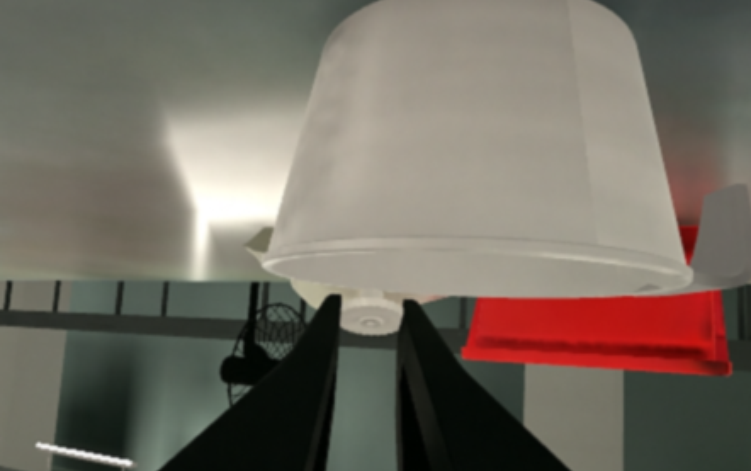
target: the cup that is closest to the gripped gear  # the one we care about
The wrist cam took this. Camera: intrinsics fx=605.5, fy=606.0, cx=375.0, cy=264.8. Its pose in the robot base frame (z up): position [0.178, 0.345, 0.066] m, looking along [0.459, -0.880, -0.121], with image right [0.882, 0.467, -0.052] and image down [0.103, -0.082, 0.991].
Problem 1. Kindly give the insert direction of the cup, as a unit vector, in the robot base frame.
[0.00, 0.00, -1.00]
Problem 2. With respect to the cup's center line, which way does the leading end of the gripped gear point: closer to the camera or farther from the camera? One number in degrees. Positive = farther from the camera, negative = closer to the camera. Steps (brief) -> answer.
If it were straight, the gripped gear would be seen about 86° from end-on
It's seen about 63° from end-on
Its back end leans 86 - 63 = 23° closer to the camera, so its leading end points farther from the camera
=> +23
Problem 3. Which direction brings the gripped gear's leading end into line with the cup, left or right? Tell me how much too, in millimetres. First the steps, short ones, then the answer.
Leading end at (371, 293), cup at (465, 281)
Gap along the axis ≈ 4.0 mm
Pushed straight in, it lands at (372, 276)
Its miss has a component of 92.8 px left
Scale that way ≈ 4.32 px/mm
Offset = 92.8 / 4.32 = 21.5 mm
=> right, 21.5 mm
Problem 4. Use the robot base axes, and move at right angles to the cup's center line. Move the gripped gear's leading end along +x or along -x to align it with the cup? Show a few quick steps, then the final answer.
Move right ≈ 21.5 mm, along [0.85, 0.53, 0.00]
Move farther from the camera ≈ 0.5 mm, along [0.53, -0.85, 0.00]
x: 21.5 × 0.85 + 0.5 × 0.53 = 18.5 mm
=> +x
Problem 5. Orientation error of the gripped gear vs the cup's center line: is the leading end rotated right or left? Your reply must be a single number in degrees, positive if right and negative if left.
-2
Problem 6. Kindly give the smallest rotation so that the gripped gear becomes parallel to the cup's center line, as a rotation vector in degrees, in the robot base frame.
[21, 10, 0]
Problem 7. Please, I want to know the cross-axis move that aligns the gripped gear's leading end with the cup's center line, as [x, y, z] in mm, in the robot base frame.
[18.5, 10.9, 0.0]
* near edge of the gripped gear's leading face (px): (371, 288)
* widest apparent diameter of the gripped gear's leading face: 22 px
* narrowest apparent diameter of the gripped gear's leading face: 10 px
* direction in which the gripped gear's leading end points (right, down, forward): [0.04, -0.86, 0.50]
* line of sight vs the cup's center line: 84°
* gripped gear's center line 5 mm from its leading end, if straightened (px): (370, 315)
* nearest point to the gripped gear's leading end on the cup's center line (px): (465, 298)
